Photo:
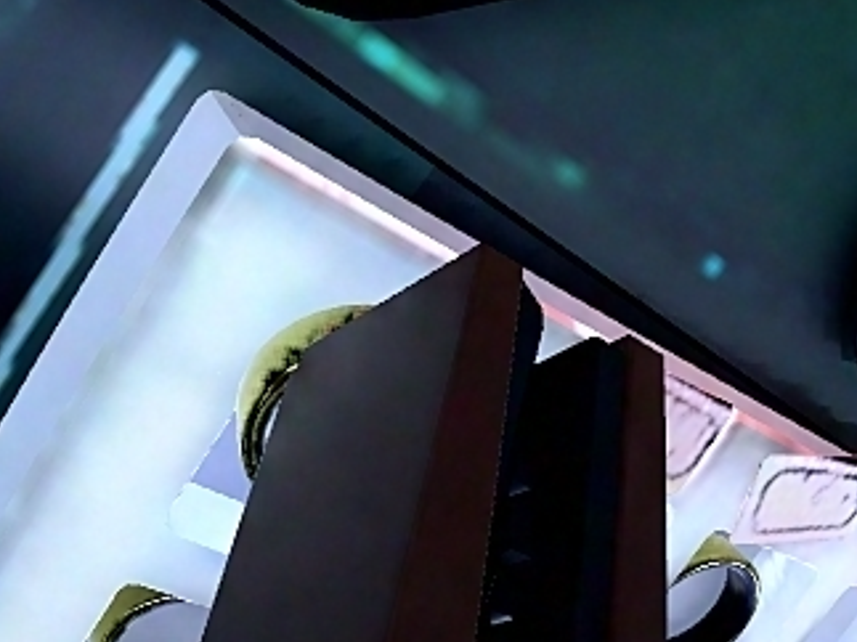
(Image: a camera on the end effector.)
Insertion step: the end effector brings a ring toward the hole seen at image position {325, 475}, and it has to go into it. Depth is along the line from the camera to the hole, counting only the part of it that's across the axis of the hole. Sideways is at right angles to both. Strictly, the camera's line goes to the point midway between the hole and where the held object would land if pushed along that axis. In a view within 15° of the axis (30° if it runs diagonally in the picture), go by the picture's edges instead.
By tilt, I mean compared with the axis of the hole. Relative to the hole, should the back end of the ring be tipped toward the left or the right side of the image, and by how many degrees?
Toward the right side, 10 degrees
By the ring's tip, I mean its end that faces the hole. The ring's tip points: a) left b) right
b
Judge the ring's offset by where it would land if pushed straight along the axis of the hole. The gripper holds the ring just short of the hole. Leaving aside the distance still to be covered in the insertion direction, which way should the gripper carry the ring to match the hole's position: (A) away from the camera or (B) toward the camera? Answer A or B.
A
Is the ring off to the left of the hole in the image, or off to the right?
It's off to the right.
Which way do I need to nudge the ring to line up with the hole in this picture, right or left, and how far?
Left, 6.4 mm
